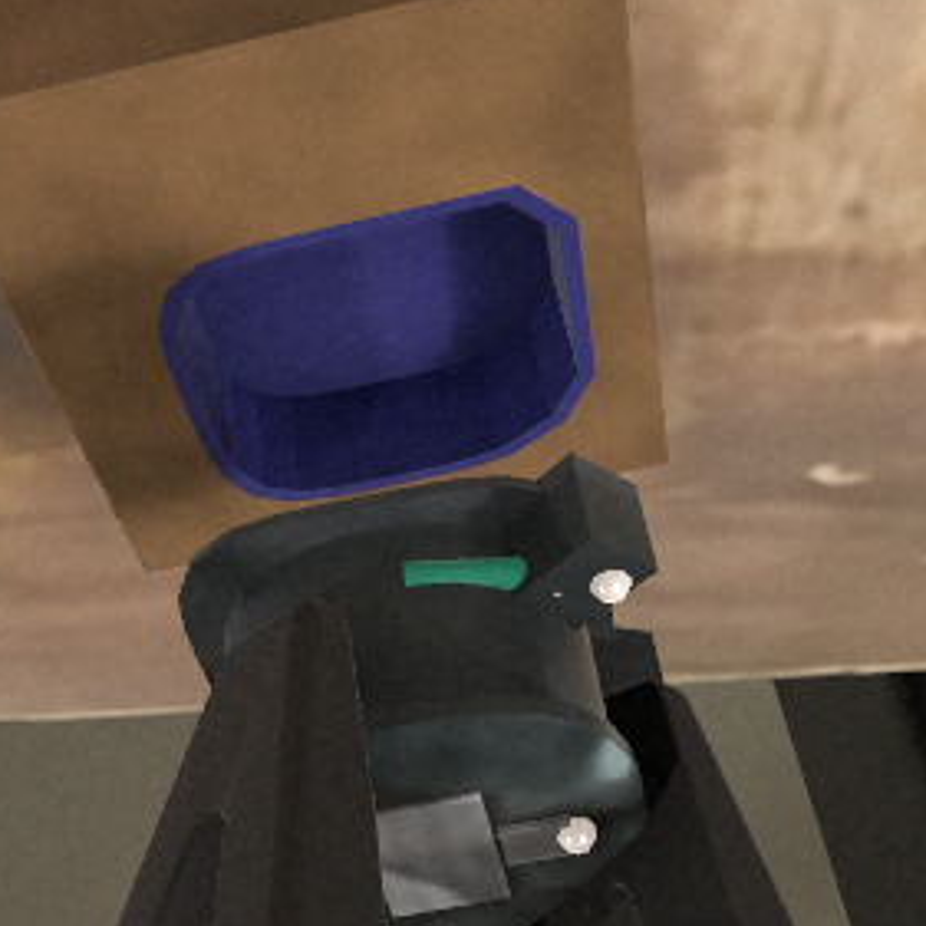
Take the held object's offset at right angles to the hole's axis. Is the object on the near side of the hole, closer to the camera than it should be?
Yes

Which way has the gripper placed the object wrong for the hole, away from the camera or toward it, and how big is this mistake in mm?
Toward the camera, 8.1 mm.

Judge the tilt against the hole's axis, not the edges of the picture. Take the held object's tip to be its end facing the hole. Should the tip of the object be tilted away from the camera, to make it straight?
No

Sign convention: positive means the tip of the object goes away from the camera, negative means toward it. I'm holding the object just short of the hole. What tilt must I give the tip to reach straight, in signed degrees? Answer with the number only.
-2

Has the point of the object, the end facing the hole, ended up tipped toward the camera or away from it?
Away from it
